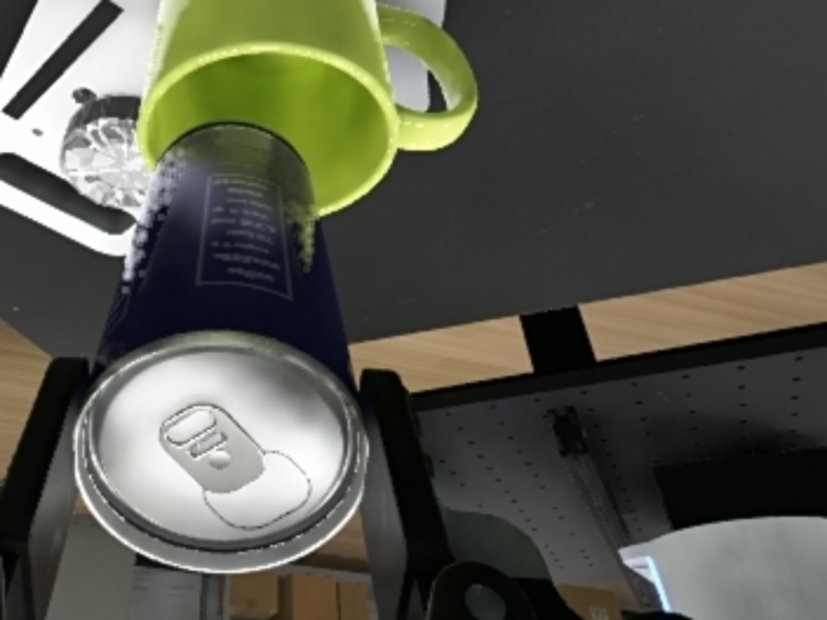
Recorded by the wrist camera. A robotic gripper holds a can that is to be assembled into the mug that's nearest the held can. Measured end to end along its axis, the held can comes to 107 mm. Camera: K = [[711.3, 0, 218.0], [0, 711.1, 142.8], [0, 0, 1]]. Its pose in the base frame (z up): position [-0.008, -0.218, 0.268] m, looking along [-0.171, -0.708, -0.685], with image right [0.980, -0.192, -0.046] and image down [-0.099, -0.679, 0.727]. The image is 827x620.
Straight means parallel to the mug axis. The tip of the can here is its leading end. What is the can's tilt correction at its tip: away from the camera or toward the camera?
The tip needs 26° toward the camera.
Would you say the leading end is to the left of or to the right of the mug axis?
Left
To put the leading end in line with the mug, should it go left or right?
Right
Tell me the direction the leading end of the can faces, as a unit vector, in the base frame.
[-0.09, -0.43, -0.90]
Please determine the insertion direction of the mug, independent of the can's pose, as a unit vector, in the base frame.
[0.00, 0.00, -1.00]
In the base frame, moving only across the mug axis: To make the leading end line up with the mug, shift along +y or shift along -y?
-y
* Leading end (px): [230, 195]
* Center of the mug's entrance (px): [266, 147]
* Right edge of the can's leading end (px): [312, 197]
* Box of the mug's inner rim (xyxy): [146, 54, 389, 219]
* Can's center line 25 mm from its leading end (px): [229, 234]
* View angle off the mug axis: 47°
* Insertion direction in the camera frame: [0.05, -0.73, 0.68]
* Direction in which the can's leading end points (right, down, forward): [0.03, -0.36, 0.93]
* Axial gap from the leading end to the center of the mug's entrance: 21.0 mm
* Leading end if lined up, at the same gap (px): [266, 197]
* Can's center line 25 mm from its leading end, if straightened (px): [227, 264]
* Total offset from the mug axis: 11.0 mm
